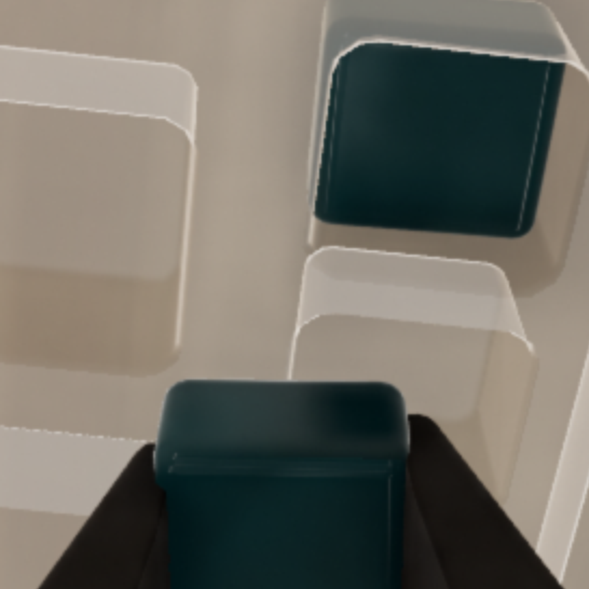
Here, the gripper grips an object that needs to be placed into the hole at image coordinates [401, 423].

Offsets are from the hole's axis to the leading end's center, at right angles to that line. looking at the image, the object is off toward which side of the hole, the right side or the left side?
the left side
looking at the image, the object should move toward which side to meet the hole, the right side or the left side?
the right side
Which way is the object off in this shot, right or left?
It's off to the left.
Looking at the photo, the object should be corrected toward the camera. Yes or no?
No
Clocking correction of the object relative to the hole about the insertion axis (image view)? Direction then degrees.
CW 7 deg
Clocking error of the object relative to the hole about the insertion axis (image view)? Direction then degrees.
CCW 7 deg
